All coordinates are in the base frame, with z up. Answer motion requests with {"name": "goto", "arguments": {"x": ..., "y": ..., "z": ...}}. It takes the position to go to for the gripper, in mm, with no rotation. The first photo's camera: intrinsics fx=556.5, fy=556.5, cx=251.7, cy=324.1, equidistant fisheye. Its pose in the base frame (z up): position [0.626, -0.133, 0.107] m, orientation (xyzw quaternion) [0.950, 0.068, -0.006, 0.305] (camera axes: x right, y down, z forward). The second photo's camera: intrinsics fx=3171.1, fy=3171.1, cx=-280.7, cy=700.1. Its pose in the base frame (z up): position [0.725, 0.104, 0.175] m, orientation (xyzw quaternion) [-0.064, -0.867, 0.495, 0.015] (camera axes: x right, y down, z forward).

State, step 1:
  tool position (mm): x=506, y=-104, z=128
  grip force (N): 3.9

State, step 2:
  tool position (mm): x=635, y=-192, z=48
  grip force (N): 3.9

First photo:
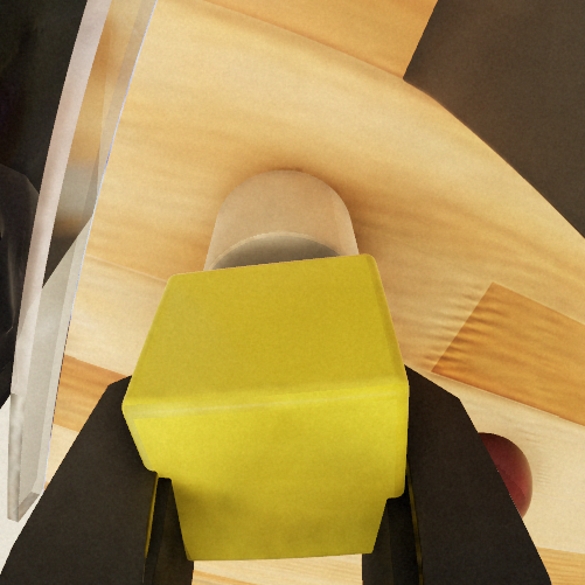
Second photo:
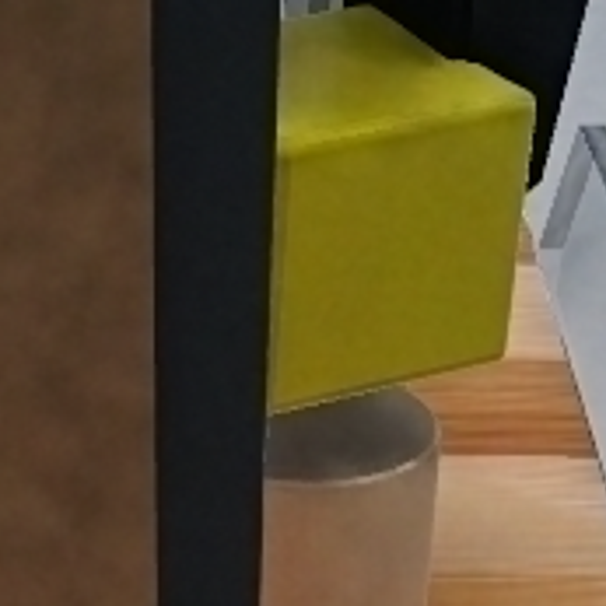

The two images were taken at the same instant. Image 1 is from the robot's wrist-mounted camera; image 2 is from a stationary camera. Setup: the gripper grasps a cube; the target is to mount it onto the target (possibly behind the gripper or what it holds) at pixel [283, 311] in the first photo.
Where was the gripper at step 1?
x=506, y=-104, z=128
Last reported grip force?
3.9 N
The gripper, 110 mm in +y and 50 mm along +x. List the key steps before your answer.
Now at x=635, y=-192, z=48
Move by x=50, y=110, z=0
x: 635 + 50 = 685
y: -192 + 110 = -82
z: 48 + 0 = 48
Final answer: {"name": "goto", "arguments": {"x": 685, "y": -82, "z": 48}}
